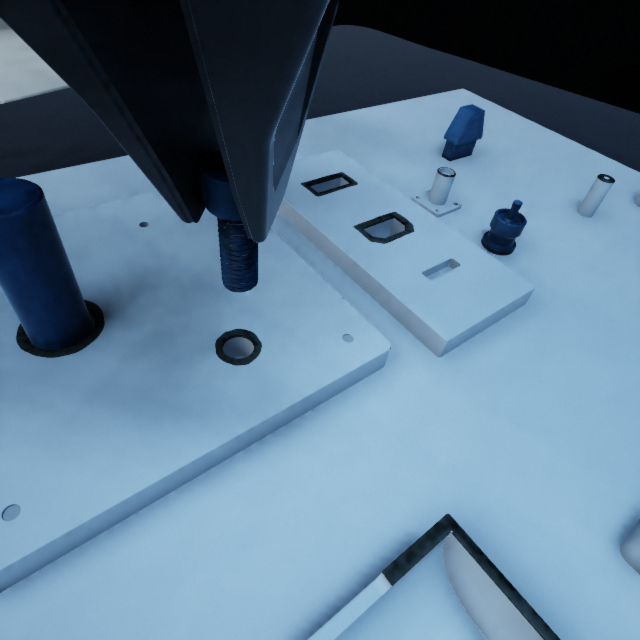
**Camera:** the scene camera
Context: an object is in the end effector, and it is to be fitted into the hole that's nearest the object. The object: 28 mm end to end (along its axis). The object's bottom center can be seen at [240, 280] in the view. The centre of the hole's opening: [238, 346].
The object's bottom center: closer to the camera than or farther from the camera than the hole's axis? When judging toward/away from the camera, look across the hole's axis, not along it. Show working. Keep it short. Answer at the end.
Bottom at [240, 280], hole at [238, 346]
Gap along the axis ≈ 30.9 mm
Pushed straight in, it lands at [242, 364]
Its miss has a component of 18.1 px closer to the camera
Scale that way ≈ 2.79 px/mm
Offset = 18.1 / 2.79 = 6.5 mm
Final answer: closer
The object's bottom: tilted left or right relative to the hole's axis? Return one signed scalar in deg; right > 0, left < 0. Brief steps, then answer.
Bottom at [240, 280]
10 mm back along its center line: [238, 244]
If it were straight, that would be at [239, 244]
The difference has a component of 0.4 px left
At about 4.85 px/mm, that's 0.4 / 4.85 = 0.1 mm
Its upper end leans asin(0.1 / 10) = 1° that way, so its bottom points right
Final answer: 1
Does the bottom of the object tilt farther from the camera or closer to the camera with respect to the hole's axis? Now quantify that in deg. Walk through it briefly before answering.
If it were straight, the object would be seen about 48° from end-on
It's seen about 48° from end-on
Its upper end leans 48 - 48 = 0°
Final answer: 0 degrees
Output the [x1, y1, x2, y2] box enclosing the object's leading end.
[222, 268, 258, 292]
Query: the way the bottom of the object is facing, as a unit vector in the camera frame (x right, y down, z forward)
[-0.10, 0.68, 0.73]
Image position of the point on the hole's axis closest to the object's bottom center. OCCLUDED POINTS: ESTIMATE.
[235, 261]
